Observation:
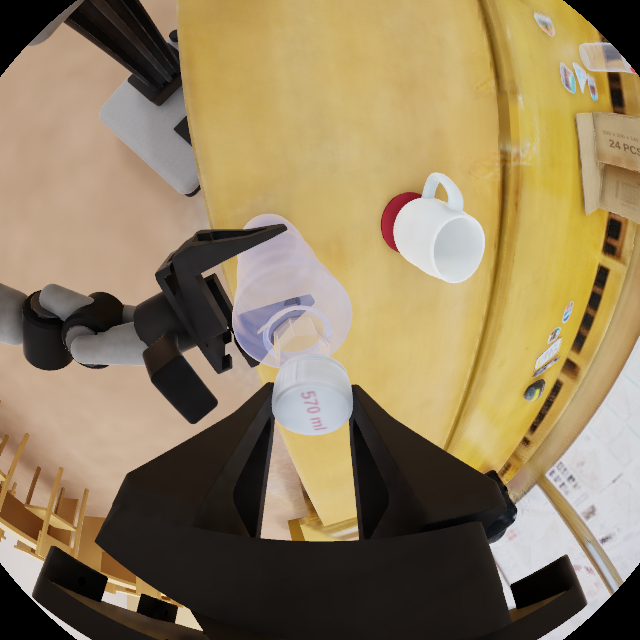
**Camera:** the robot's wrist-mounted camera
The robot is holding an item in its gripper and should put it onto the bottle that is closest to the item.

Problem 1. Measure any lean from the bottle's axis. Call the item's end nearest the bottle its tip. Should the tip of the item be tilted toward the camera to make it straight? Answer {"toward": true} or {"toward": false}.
{"toward": true}
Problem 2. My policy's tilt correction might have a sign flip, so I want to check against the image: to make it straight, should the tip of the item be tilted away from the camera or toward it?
The tip should be tilted toward the camera.
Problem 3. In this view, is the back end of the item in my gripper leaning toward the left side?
Yes
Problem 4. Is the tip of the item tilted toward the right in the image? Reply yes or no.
yes
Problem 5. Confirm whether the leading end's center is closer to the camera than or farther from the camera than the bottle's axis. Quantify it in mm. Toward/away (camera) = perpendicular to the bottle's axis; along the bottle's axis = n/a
3.1 mm farther
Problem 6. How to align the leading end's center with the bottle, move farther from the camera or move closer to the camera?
Closer
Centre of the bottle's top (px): (304, 355)
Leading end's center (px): (312, 381)
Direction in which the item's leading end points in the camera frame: [-0.01, -0.48, 0.88]
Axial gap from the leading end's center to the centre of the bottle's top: 15.5 mm
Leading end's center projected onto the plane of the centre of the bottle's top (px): (305, 360)
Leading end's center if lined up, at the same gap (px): (311, 376)
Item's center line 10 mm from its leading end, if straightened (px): (317, 397)
